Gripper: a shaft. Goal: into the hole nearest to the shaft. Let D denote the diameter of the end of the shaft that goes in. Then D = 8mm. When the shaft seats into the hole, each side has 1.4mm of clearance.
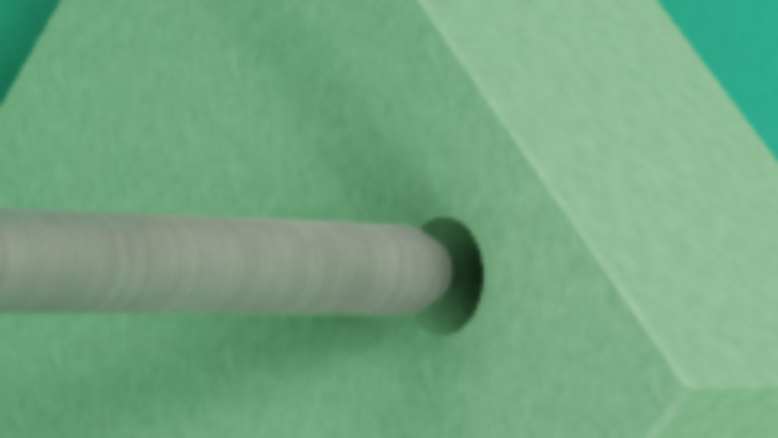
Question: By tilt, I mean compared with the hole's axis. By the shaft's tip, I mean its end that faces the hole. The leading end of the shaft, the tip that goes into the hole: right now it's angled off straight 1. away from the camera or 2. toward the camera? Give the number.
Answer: 1
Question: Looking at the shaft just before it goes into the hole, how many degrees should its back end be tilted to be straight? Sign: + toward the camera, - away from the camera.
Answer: -9°
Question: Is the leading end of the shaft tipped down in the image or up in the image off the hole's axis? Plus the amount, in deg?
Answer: 0°
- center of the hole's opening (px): (442, 276)
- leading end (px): (428, 270)
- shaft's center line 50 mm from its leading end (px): (7, 260)
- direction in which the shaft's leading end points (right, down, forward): [0.52, -0.03, 0.85]
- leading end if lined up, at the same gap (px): (423, 275)
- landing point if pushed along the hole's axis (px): (447, 271)
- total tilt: 9°
